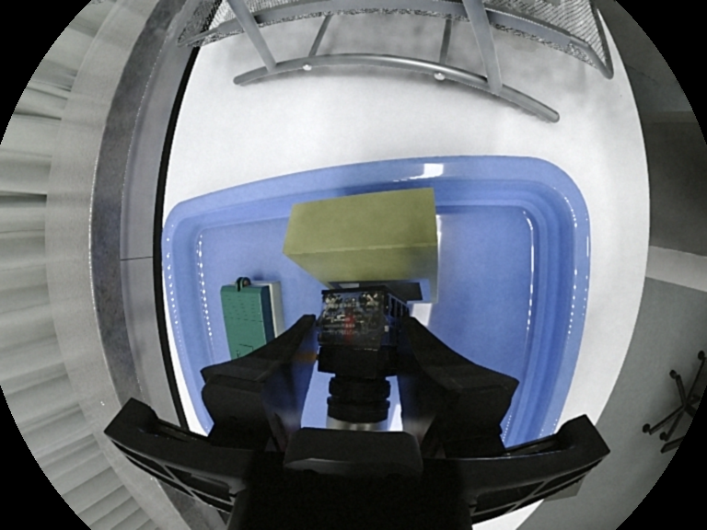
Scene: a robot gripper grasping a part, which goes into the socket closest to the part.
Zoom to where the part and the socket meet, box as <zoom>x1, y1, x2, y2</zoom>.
<zoom>260, 210, 480, 430</zoom>
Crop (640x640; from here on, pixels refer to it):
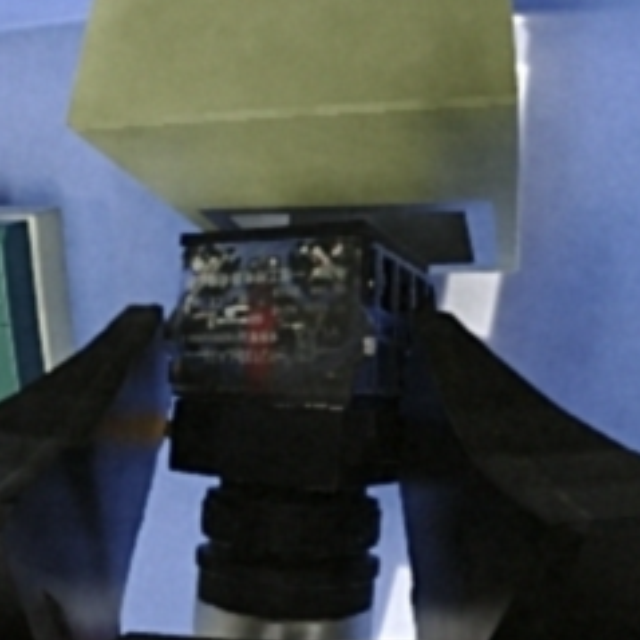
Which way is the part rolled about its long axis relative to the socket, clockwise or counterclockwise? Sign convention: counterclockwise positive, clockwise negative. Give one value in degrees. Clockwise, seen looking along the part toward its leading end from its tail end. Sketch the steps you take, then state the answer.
Across its leading end, its midline runs from (228, 254) to (401, 242)
Matched to the socket, that would run from (219, 249) to (406, 248)
So it's rolled about 12° counterclockwise
=> 12
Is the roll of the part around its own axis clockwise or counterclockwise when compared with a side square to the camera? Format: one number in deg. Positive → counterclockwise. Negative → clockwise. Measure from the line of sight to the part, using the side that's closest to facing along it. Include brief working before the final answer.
Across its leading end, its midline runs from (228, 254) to (401, 242)
Square to the camera, that would run from (213, 242) to (406, 254)
So it's rolled about 28° counterclockwise
=> 28
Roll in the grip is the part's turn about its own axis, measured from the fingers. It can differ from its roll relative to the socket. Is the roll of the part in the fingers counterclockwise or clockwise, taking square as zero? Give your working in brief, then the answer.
Across its leading end, its midline runs from (228, 254) to (401, 242)
Square in the fingers, that would run from (213, 242) to (406, 254)
So it's rolled about 28° counterclockwise
=> counterclockwise
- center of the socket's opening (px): (362, 242)
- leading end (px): (309, 249)
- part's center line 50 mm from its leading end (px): (289, 544)
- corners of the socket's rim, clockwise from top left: (227, 215), (464, 210), (475, 264), (285, 265)
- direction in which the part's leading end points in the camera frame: [0.07, -0.94, 0.35]
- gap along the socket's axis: 1.7 mm
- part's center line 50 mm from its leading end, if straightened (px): (286, 545)
